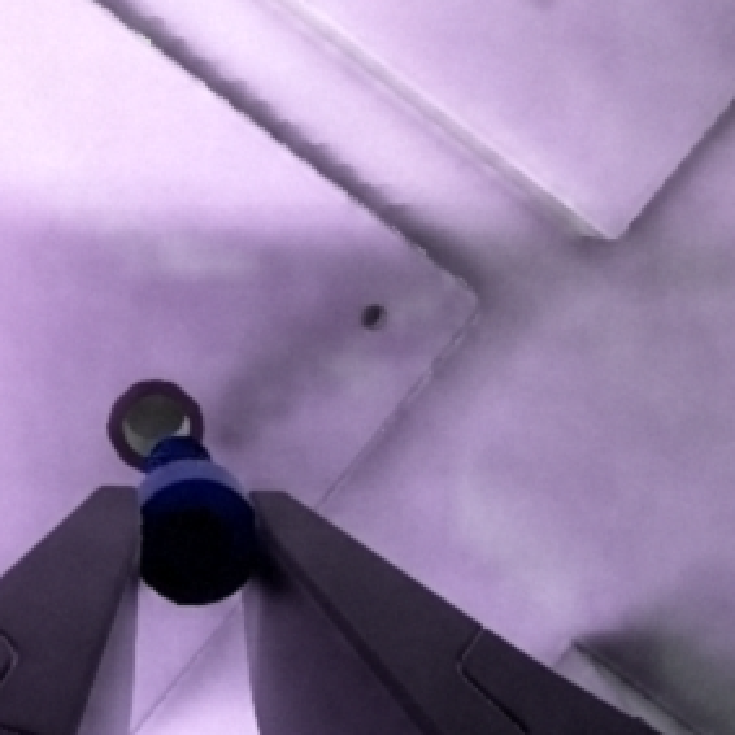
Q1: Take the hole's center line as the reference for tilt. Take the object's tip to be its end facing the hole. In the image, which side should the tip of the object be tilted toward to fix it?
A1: Right
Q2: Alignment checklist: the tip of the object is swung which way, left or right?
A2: left
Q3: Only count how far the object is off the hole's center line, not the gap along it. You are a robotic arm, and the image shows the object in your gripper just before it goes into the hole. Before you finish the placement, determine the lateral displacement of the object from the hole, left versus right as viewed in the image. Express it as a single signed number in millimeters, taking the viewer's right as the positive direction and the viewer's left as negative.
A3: +2.5 mm
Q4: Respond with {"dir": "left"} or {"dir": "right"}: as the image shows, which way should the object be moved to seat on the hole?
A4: {"dir": "left"}
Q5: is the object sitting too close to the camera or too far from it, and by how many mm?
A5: too far from the camera, 3.2 mm
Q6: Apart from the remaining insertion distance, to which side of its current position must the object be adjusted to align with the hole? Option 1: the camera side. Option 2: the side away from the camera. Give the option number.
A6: 1
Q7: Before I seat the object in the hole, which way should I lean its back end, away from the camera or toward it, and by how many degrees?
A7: Away from the camera, by 1.5 degrees.
